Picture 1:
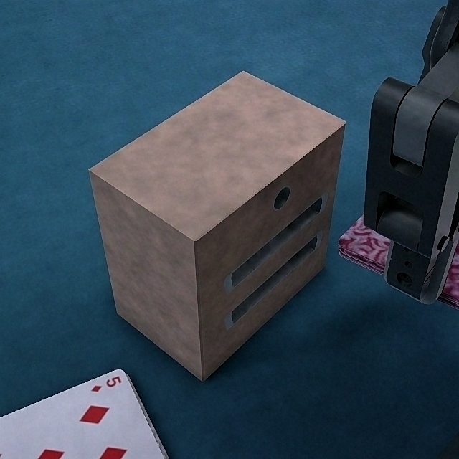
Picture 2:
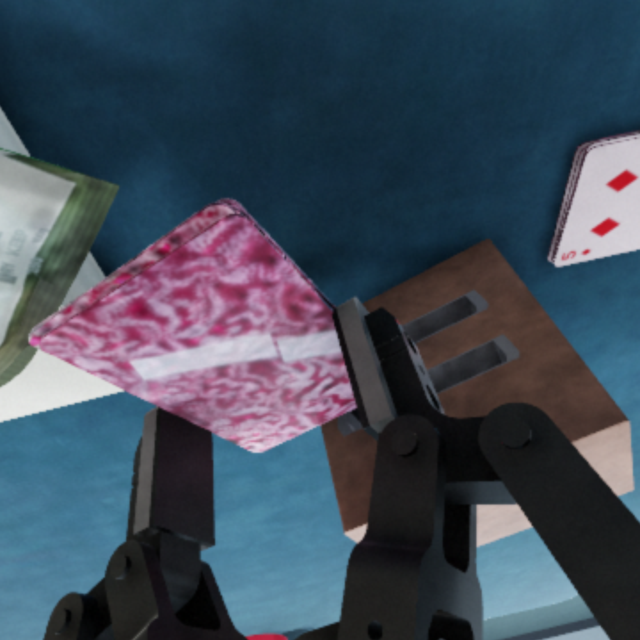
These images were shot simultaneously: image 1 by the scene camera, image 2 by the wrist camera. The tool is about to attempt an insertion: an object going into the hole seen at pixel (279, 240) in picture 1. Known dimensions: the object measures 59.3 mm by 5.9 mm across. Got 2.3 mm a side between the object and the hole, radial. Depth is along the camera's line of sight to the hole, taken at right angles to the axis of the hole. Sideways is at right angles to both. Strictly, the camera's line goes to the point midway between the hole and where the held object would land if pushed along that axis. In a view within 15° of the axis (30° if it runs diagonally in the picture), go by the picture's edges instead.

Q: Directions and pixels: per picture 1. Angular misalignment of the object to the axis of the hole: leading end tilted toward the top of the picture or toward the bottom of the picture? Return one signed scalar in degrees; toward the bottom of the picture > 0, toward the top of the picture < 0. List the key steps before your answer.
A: Leading end at [369, 212]
30 mm back along its center line: [432, 237]
If it were straight, that would be at [429, 245]
The difference has a component of 8.2 px toward the top of the picture
At about 2.4 px/mm, that's 8.2 / 2.4 = 3.4 mm
Its back end leans asin(3.4 / 30) = 7° that way, so its leading end points toward the bottom of the picture
So: 7
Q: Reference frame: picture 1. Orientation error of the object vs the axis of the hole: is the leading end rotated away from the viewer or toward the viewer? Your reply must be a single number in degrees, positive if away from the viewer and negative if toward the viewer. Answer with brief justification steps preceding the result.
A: If it were straight, the object would be seen about 71° from end-on
It's seen about 69° from end-on
Its back end leans 71 - 69 = 2° toward the viewer, so its leading end points away from the viewer
So: 2
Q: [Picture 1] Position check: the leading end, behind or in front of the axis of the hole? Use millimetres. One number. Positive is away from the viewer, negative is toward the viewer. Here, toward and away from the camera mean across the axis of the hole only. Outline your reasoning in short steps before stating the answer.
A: Picture 1: leading end at [369, 212], hole at [279, 240]
Picture 2: leading end at [324, 414], hole at [421, 386]
Let g be the gap along the axis, d the offset away from picture 1's camera, and s the offset downward in picture 1
s ≈ -31.2 mm
In picture 1 it looks 27.0 mm out along the axis: 0.92 g + 0.4 d + 0.02 s = 27.0
In picture 2 it looks -32.7 mm across the axis (right is positive): -0.53 d + 0.85 s = -32.7
Solving: g = 25.0 mm, d = 11.7 mm
So: 11.7
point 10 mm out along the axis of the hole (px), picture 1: [296, 251]
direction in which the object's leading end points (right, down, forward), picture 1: [-0.78, -0.37, 0.51]
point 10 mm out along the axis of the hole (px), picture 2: [412, 373]
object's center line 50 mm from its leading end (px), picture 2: [234, 352]
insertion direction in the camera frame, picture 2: [0.48, 0.56, 0.68]
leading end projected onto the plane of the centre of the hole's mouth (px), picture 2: [355, 444]
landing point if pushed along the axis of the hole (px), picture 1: [323, 186]
